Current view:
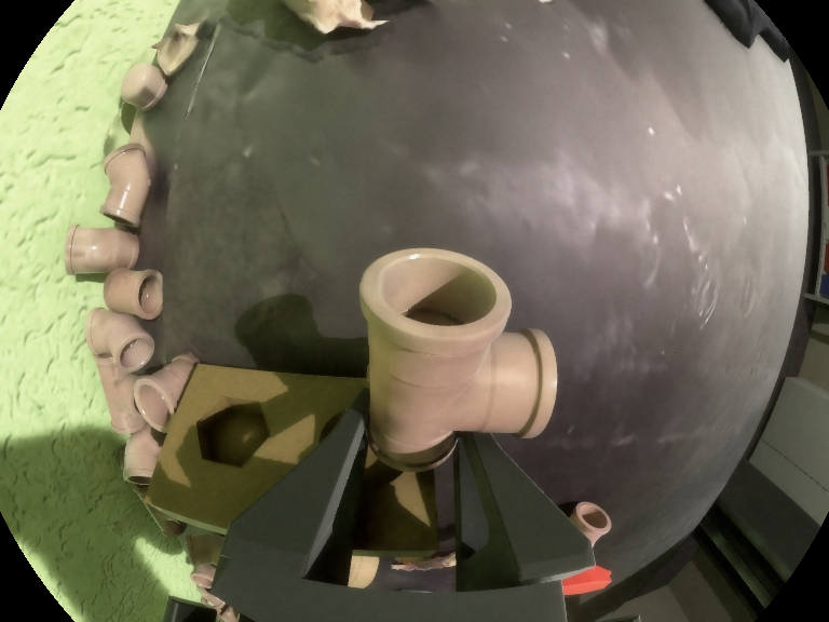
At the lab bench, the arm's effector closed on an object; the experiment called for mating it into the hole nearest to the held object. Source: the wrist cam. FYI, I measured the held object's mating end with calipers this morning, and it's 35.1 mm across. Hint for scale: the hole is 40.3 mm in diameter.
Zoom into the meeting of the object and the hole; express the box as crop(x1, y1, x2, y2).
crop(230, 200, 610, 580)
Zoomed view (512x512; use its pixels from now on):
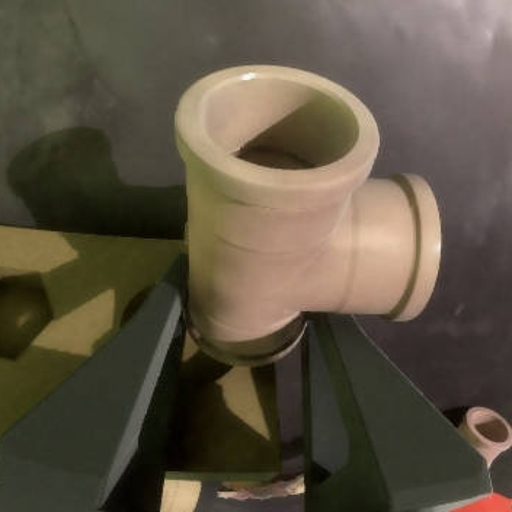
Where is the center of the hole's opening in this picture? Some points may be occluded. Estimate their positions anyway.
[182, 329]
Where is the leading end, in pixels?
[244, 311]
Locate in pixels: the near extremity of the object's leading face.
[245, 368]
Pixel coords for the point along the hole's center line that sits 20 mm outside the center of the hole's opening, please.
[179, 299]
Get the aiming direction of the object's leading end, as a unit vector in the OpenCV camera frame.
[-0.09, 0.76, 0.64]
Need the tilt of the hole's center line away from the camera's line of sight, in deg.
25 deg
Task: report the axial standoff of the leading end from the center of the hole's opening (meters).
0.016 m
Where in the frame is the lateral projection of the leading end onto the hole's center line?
[180, 305]
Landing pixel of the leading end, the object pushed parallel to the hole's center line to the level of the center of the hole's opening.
[240, 335]
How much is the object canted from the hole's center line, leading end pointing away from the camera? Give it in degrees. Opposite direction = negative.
0
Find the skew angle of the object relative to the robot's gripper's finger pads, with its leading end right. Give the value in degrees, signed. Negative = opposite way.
-2
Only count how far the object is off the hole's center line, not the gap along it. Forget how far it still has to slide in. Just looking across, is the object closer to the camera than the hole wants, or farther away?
closer
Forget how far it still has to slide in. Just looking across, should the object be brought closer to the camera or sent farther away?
farther away
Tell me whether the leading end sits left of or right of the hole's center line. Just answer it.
right
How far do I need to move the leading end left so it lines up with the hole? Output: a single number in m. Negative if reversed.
0.018
